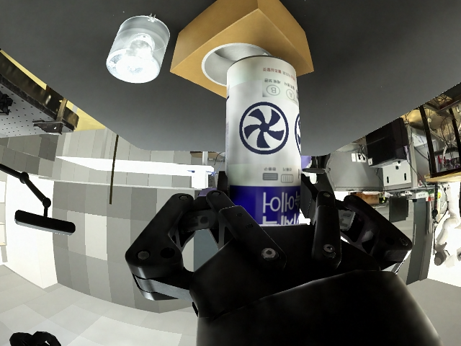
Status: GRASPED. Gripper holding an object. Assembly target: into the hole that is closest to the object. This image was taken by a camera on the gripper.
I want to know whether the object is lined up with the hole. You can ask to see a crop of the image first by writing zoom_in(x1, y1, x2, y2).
zoom_in(140, 0, 410, 270)
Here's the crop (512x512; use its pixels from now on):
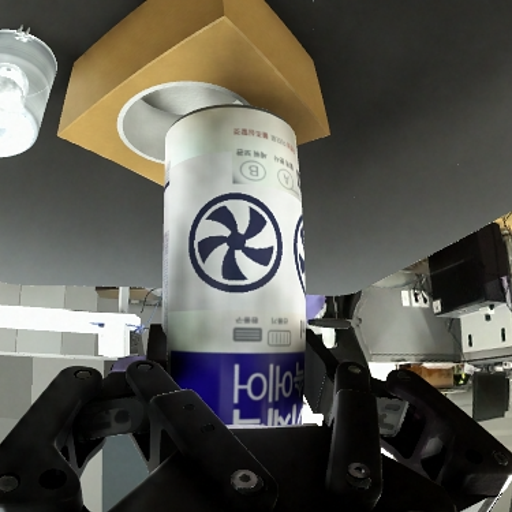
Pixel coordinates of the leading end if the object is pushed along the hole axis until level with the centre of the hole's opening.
(230, 128)
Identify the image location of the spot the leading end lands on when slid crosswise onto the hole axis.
(188, 139)
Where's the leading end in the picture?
(230, 137)
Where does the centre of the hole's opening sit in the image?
(188, 129)
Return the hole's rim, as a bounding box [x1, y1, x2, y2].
[122, 85, 254, 164]
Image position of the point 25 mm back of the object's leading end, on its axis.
(232, 185)
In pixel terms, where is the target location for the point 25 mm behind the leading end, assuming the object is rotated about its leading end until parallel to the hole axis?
(232, 182)
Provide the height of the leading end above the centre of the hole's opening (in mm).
5.9
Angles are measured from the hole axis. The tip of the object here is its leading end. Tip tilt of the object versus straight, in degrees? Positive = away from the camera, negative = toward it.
-7°
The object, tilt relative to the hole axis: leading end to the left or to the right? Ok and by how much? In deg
0°
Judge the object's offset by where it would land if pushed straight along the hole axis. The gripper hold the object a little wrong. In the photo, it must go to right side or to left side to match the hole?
Left side
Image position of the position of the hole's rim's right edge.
(254, 130)
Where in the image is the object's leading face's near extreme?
(233, 102)
